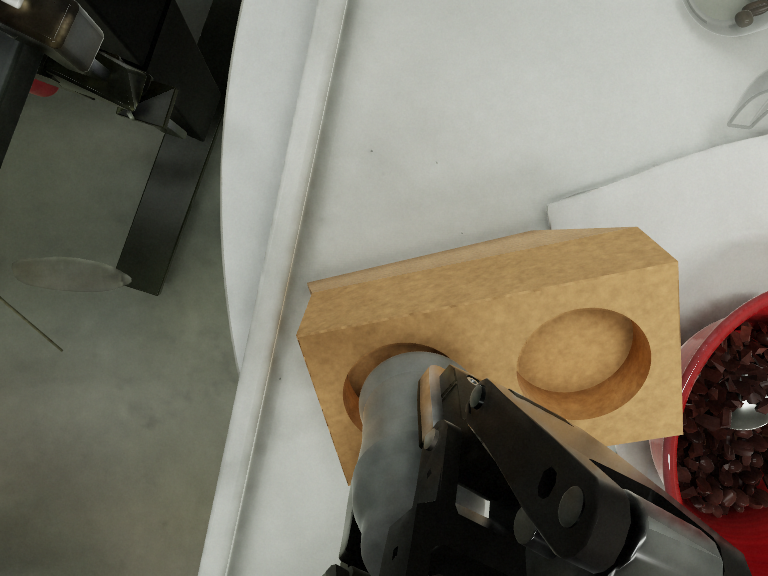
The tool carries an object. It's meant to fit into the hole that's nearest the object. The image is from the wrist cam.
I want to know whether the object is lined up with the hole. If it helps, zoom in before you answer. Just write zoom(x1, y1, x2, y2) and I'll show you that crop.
zoom(320, 280, 580, 540)
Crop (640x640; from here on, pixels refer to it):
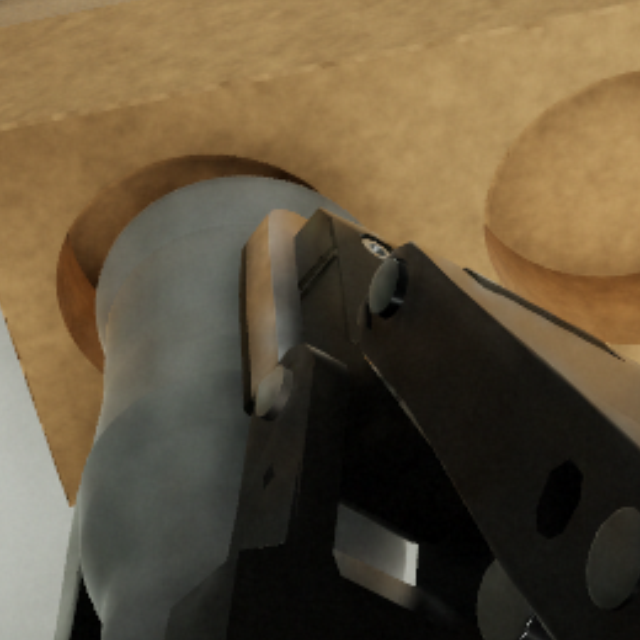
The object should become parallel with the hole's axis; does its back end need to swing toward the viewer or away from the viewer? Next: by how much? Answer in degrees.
3.6° away
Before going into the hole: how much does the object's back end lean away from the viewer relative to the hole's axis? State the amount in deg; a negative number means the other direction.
-3.6
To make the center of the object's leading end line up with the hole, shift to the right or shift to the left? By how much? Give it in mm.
5.2 mm left
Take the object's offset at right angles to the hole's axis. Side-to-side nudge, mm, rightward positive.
-5.2 mm
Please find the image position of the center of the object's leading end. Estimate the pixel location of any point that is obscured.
(245, 306)
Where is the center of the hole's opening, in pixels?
(210, 289)
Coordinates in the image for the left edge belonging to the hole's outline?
(56, 288)
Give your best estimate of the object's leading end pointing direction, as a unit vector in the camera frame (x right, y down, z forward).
[0.07, -0.36, 0.93]
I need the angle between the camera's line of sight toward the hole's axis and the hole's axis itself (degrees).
35.6
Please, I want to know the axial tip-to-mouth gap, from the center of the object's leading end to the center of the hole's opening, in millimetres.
4.2
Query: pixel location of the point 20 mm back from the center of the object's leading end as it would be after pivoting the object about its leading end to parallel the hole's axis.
(247, 396)
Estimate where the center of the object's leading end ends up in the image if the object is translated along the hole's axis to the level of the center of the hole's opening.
(245, 289)
